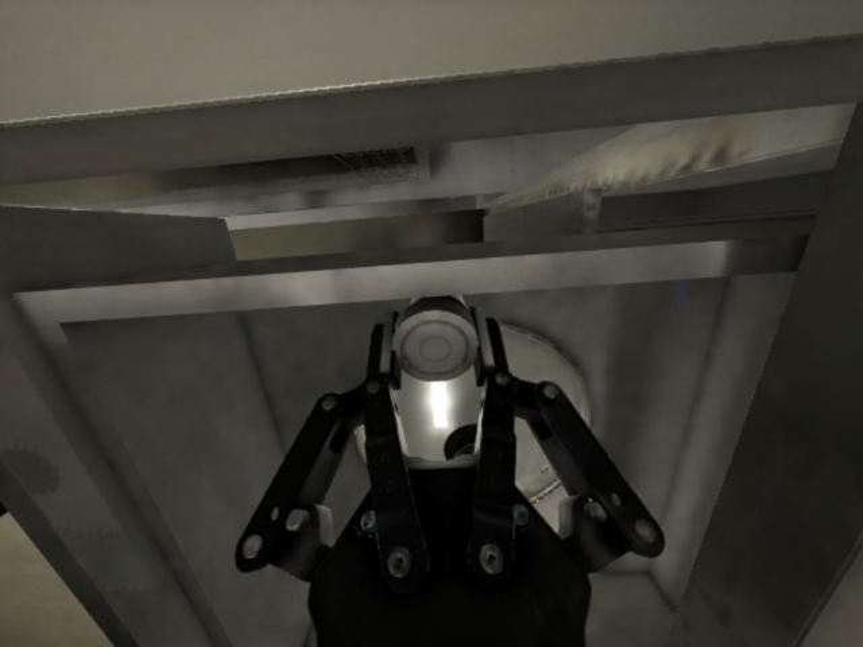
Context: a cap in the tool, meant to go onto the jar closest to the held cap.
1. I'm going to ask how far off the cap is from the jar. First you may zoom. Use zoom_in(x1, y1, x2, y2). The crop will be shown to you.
zoom_in(360, 250, 510, 400)
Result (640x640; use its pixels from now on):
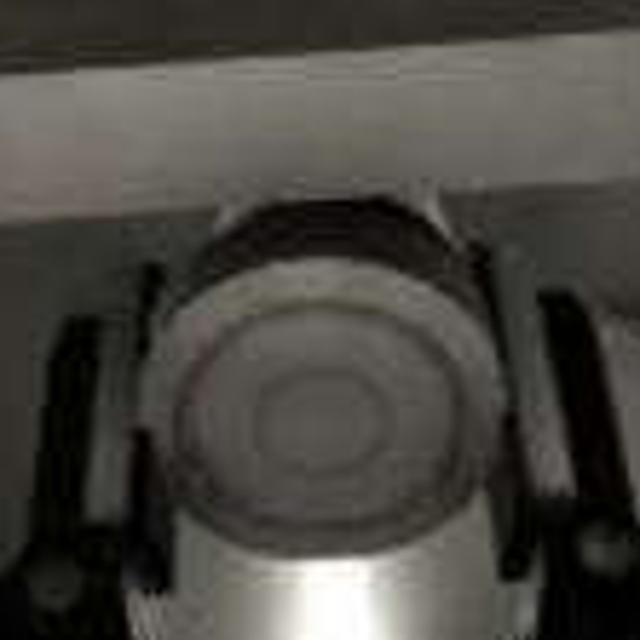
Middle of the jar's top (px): [335, 327]
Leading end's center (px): [320, 360]
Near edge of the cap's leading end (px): [315, 205]
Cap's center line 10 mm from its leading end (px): [321, 409]
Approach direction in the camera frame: [0.01, -0.32, 0.95]
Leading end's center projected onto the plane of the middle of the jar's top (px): [319, 289]
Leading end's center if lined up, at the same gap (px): [338, 404]
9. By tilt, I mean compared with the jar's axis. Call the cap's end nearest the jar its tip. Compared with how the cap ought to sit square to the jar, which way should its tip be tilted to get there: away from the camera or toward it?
Away from the camera
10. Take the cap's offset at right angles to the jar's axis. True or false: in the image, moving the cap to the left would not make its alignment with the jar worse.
False
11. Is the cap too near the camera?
Yes
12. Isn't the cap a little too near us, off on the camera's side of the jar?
Yes
